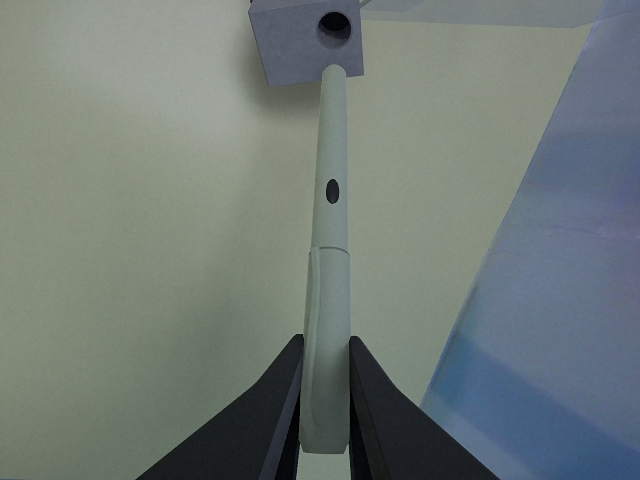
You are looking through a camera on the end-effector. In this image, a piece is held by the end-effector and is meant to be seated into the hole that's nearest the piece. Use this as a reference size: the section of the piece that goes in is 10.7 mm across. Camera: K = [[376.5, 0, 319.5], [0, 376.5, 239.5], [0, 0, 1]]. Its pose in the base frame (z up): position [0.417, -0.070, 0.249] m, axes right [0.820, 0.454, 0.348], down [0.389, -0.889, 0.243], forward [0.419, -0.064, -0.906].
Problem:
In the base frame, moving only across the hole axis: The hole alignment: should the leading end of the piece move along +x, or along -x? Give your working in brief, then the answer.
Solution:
Move right ≈ -0.8 mm, along [0.83, 0.42, 0.37]
Move to the far side ≈ -5.7 mm, along [0.56, -0.62, -0.55]
x: -0.8 × 0.83 + -5.7 × 0.56 = -3.9 mm
Final answer: -x
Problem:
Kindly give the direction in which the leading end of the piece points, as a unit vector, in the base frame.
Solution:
[-0.13, 0.78, -0.61]
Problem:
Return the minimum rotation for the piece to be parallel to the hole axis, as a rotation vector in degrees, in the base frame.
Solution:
[-10, -6, -5]
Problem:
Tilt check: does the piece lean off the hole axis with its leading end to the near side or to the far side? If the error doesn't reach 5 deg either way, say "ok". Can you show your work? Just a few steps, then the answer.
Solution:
If it were straight, the piece would be seen about 27° from end-on
It's seen about 39° from end-on
Its tail end leans 39 - 27 = 12° to the far side, so its leading end points to the near side
Final answer: Near side
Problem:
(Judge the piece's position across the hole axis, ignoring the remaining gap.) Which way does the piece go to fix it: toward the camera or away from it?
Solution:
Toward the camera, 5.7 mm.
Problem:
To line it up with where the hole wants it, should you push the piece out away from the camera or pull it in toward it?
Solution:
Pull in
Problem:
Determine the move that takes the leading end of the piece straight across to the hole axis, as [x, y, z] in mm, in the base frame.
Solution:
[-3.9, 3.2, 2.8]
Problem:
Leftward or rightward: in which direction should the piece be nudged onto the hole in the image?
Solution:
Leftward
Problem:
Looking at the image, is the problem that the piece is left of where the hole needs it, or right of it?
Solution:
It's right of it.
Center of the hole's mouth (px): (334, 30)
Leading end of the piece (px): (334, 72)
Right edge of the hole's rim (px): (351, 30)
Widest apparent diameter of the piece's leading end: 22 px
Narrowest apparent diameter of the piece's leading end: 19 px
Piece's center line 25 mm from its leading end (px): (332, 116)
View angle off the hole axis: 22 deg
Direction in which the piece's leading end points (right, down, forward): [0.04, -0.89, 0.45]
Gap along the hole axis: 27.5 mm
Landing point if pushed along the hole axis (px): (335, 43)
